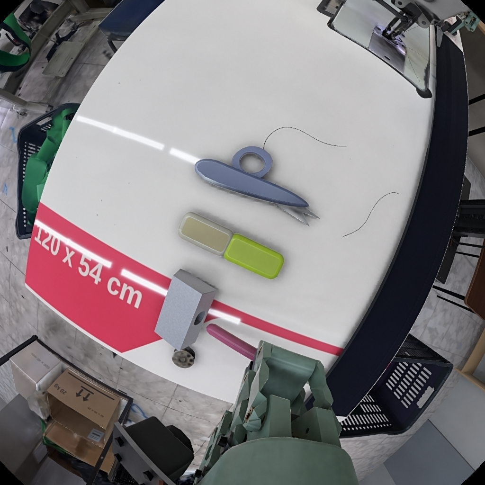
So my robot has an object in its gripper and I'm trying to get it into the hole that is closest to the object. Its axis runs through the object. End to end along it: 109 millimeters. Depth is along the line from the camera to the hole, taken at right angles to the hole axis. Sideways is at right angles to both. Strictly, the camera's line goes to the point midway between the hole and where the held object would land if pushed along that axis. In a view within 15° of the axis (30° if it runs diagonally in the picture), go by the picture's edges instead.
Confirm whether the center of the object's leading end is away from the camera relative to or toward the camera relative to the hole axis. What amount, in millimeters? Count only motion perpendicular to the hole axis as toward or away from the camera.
Hard to tell from this view: somewhere between 15 mm toward and 4 mm toward. A closer look or another angle would help.

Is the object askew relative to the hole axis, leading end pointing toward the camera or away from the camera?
Away

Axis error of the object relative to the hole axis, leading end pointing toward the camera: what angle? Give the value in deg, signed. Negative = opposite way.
-7

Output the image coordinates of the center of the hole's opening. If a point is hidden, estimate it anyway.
(199,318)

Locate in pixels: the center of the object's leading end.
(207,325)

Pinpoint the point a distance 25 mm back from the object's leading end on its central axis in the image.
(230,340)

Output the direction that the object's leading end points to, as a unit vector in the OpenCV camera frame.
[-0.82, -0.33, 0.46]

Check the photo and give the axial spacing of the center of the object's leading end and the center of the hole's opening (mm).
13 mm

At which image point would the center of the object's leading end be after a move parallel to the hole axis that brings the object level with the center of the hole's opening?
(196,318)

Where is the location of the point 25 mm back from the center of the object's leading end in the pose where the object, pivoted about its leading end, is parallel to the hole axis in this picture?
(231,341)
